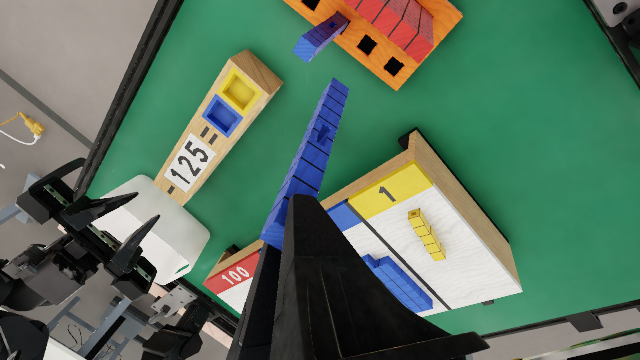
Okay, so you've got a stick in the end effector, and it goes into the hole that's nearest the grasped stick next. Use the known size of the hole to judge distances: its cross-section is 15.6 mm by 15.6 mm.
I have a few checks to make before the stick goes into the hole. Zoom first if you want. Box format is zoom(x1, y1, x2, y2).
zoom(280, 30, 410, 160)
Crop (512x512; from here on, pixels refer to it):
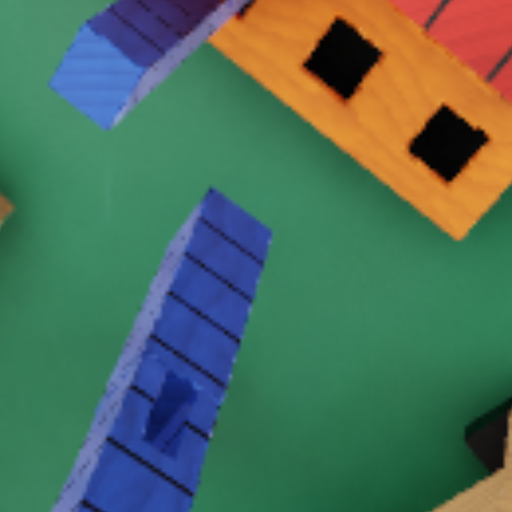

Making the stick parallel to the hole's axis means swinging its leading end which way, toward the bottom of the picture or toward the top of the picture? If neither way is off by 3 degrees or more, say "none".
Down

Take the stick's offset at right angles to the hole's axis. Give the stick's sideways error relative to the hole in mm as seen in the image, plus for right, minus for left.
-1.7 mm

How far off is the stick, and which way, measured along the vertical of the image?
2.2 mm toward the bottom

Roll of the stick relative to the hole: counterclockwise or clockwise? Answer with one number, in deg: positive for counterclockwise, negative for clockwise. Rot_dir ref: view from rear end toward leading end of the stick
-1

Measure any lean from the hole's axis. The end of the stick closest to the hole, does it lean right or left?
It leans left.
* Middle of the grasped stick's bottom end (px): (221, 237)
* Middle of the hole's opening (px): (341, 59)
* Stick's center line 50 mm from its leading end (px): (170, 373)
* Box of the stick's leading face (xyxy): [169, 185, 274, 287]
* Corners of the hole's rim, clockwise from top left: (336, 13), (385, 53), (346, 105), (298, 66)
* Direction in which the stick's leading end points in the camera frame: [0.19, -0.63, 0.75]
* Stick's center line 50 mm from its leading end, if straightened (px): (146, 349)
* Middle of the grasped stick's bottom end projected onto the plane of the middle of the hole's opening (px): (334, 68)
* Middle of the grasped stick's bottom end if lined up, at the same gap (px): (230, 227)
